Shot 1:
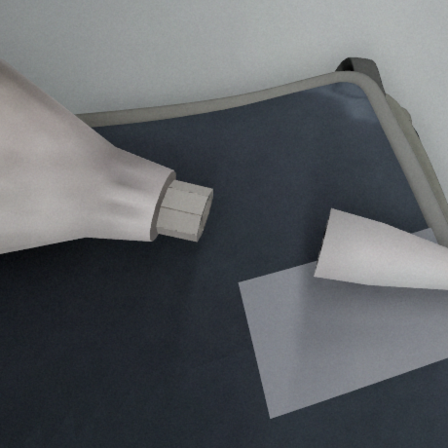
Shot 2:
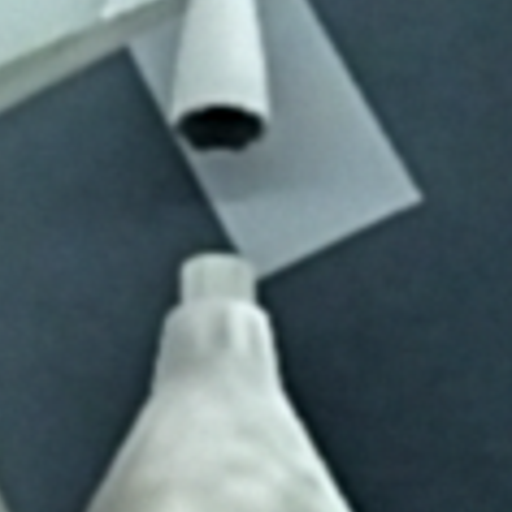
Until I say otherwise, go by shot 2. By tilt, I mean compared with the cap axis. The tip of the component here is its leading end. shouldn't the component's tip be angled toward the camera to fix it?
yes
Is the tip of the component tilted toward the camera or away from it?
away
